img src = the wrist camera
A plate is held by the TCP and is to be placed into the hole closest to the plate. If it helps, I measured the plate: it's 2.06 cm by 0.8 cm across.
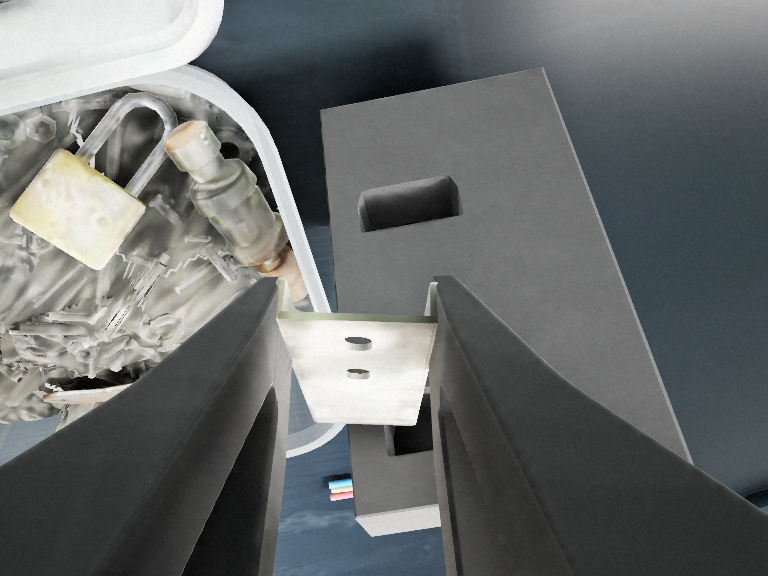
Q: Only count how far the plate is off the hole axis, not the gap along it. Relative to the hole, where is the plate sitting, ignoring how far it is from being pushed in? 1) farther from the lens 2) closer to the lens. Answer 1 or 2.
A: 1
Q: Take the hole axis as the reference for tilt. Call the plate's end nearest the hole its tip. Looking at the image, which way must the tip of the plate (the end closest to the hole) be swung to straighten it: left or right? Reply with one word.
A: right
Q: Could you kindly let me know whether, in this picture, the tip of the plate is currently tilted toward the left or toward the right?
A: The tip is tilted toward the left.
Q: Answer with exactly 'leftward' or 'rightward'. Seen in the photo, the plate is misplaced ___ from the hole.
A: leftward
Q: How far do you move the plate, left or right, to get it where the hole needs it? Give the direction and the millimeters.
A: 15 mm right
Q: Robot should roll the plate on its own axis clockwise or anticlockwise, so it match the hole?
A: anticlockwise
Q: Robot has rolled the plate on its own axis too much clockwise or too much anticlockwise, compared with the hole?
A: clockwise
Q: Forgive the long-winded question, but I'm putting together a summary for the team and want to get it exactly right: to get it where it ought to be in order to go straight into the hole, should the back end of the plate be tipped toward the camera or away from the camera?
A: Away
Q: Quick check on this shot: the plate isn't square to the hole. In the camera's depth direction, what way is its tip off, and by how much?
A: Away from the camera, 8°
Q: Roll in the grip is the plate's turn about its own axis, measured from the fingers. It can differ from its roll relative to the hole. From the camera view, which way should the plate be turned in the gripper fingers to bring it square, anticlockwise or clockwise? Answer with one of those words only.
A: anticlockwise
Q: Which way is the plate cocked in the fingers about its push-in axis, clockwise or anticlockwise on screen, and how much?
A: clockwise, 3°
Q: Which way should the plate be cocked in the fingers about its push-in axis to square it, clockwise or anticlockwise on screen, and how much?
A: anticlockwise, 3°
